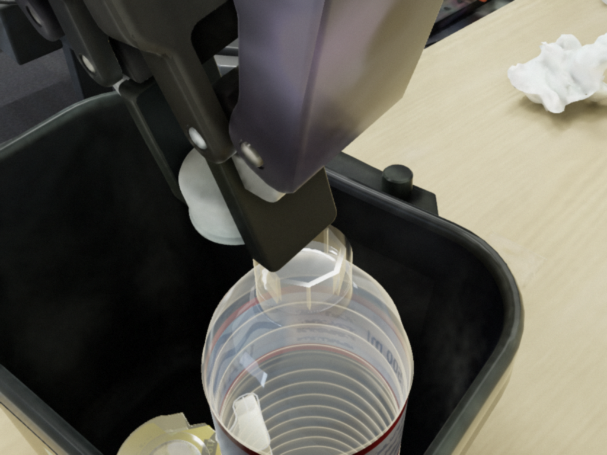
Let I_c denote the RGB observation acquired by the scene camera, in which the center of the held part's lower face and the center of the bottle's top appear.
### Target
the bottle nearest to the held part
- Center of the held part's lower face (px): (248, 198)
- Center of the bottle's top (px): (302, 253)
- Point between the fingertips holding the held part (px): (254, 207)
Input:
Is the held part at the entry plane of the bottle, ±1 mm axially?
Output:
No
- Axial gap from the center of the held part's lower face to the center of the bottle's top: 15.9 mm
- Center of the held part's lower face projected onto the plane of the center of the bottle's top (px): (253, 243)
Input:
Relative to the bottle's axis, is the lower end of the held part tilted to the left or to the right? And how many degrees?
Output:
12 degrees right
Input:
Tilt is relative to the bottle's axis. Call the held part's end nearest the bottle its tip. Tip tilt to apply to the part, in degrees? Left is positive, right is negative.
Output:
+12°
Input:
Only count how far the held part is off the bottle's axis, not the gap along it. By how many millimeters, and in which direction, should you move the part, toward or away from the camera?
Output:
4.9 mm toward the camera
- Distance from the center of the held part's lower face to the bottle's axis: 13.1 mm
